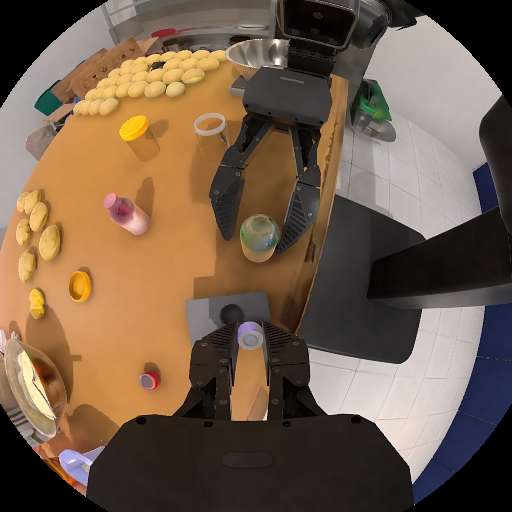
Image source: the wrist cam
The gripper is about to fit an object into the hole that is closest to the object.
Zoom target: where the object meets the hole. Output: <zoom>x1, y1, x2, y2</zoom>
<zoom>210, 280, 310, 380</zoom>
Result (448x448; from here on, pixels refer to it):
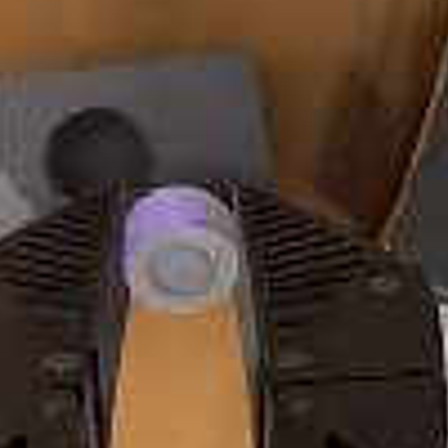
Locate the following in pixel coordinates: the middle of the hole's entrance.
(96,160)
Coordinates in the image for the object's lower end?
(179,230)
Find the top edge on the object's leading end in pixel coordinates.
(180,183)
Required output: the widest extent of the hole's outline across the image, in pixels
110 px
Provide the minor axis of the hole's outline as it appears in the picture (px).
106 px
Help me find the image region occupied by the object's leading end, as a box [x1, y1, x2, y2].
[125, 183, 233, 274]
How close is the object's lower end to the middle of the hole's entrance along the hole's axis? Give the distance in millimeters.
Unclear from nearly end-on: about 0 to 14 mm. A look from the side would help.
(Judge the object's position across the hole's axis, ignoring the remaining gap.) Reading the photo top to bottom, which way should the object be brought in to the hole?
Toward the top
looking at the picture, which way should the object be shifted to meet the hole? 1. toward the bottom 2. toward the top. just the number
2
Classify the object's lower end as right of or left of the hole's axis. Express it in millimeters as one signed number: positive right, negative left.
18.3
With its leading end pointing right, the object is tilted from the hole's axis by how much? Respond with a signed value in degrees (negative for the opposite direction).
-1.2
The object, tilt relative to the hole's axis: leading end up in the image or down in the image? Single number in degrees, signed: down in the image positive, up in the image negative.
-23.0
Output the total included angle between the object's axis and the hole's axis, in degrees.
23.0°
